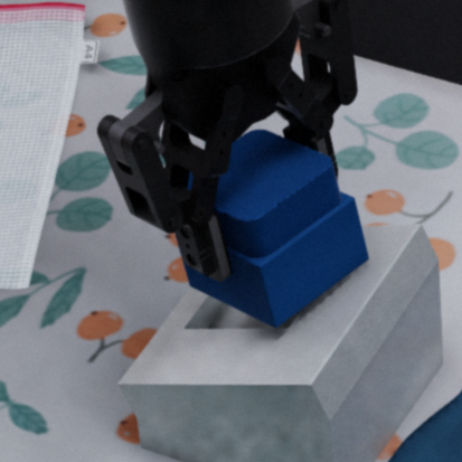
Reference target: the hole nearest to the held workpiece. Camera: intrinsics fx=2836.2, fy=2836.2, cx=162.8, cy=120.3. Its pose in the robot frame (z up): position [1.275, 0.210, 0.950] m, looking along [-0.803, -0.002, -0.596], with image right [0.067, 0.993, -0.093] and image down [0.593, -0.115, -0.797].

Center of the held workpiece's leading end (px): (279,273)
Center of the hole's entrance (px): (266,285)
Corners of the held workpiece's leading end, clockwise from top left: (188,287), (282,219), (370,259), (276,330)
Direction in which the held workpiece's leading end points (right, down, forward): [0.23, 0.82, 0.52]
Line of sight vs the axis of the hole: 60°
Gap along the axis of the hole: 9.1 mm
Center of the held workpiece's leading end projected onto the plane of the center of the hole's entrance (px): (286,288)
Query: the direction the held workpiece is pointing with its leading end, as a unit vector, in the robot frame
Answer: [0.08, 0.13, -0.99]
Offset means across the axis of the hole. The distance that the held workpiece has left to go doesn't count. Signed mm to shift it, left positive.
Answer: 8.3 mm
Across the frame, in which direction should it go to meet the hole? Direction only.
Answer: left
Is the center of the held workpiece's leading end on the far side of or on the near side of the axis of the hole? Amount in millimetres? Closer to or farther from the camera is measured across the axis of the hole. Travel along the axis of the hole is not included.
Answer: 11.0 mm to the near side
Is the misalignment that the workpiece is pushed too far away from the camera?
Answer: No
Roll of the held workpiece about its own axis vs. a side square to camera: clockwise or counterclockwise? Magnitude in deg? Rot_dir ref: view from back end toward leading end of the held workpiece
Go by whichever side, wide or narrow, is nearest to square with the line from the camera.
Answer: 35° counterclockwise
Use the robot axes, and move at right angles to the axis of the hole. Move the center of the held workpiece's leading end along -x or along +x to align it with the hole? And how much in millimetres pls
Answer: 8.9 mm -x
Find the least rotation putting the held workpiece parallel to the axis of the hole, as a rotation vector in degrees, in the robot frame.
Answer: [11, -4, 0]
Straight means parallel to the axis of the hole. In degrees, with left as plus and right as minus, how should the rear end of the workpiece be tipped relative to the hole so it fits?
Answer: +10°
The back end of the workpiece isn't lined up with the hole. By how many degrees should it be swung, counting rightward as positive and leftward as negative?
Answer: -10°
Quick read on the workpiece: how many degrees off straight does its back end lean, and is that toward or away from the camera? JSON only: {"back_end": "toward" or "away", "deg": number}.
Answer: {"back_end": "toward", "deg": 6}
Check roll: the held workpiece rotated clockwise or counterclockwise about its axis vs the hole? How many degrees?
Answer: 18° clockwise
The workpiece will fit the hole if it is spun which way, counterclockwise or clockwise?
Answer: counterclockwise
